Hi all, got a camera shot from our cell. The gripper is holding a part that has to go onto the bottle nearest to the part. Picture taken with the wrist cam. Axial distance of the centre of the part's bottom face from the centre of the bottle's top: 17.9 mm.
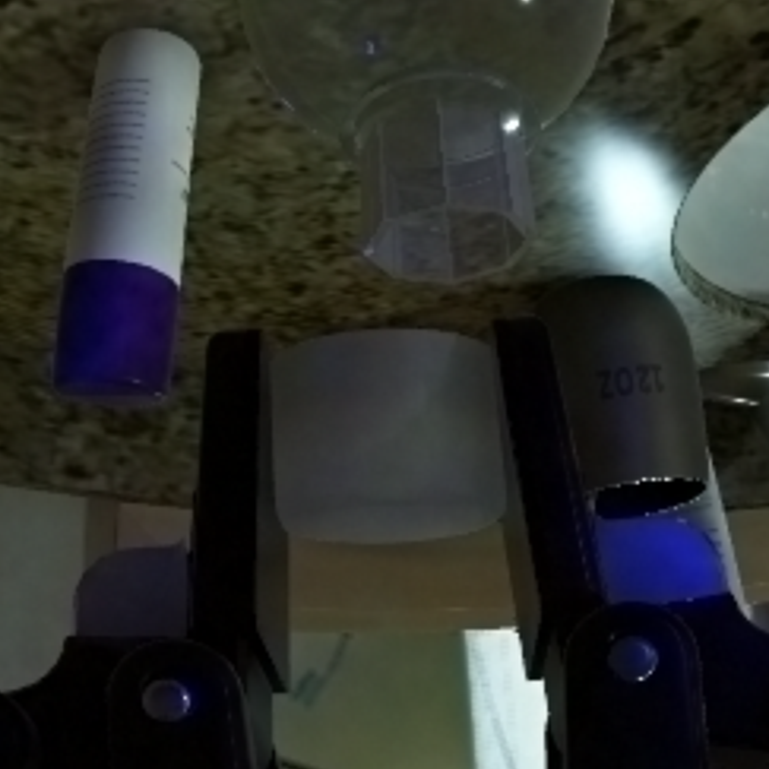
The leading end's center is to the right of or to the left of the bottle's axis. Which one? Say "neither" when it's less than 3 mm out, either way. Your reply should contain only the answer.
left
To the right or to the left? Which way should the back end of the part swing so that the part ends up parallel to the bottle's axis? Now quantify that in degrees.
right, 0.3 deg
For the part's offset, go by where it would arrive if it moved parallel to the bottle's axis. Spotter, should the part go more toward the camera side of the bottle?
No
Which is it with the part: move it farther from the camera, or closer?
Move it farther from the camera, 3 mm.
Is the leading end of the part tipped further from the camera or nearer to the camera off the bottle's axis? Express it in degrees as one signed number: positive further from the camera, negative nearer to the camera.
-1.7
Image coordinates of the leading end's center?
[383, 370]
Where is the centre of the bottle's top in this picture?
[450, 246]
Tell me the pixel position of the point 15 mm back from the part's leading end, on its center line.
[389, 490]
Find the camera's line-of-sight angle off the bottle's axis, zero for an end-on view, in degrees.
61.9 deg
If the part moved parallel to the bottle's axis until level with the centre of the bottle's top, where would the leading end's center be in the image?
[376, 242]
